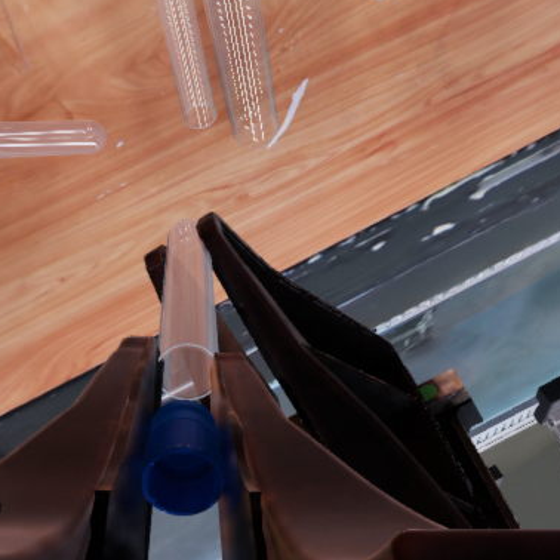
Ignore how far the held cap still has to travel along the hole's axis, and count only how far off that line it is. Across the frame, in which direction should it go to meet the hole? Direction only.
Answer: right
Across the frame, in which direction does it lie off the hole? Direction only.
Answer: left
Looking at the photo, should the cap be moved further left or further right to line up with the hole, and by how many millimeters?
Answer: Further right, 0.6 mm
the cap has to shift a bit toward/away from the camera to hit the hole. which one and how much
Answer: toward, 2.7 mm
